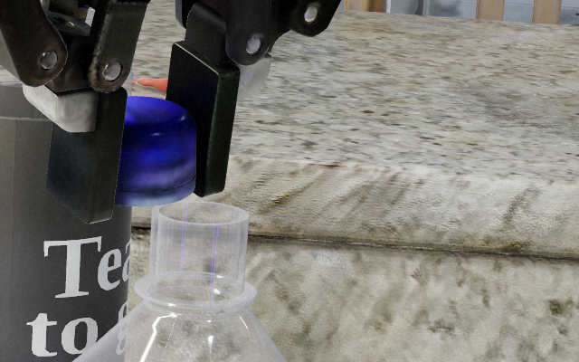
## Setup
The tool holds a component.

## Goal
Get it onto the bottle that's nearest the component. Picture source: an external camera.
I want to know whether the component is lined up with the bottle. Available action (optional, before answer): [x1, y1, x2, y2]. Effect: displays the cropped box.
[0, 0, 330, 330]
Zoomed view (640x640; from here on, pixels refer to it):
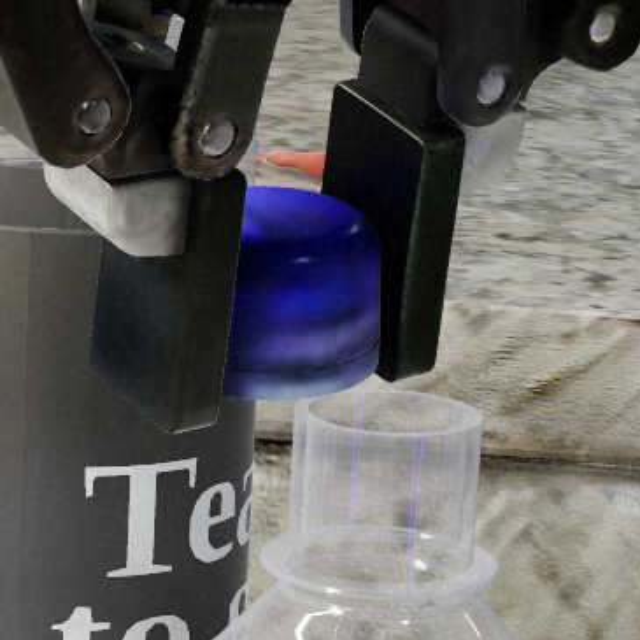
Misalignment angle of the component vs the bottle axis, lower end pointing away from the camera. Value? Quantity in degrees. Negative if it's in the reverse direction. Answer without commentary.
+9
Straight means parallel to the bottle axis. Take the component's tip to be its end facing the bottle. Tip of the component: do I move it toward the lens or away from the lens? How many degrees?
Toward the lens, 9°
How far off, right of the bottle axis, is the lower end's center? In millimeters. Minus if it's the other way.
-16.9
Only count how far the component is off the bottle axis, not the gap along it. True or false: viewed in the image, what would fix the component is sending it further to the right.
True
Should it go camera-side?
Yes.
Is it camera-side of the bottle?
No.
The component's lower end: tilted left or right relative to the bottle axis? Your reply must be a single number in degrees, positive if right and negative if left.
0
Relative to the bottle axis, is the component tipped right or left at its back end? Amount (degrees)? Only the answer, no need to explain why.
0°
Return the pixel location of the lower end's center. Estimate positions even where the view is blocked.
(265, 357)
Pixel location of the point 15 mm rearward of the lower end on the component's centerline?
(269, 253)
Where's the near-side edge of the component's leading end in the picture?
(261, 401)
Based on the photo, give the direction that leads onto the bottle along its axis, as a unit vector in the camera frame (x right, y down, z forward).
[-0.07, 0.97, 0.23]
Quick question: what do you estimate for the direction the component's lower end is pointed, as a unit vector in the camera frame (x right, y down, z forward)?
[-0.07, 0.93, 0.37]
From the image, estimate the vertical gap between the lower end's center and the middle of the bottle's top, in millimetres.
5.1
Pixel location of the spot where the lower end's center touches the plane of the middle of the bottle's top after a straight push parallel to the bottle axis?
(263, 393)
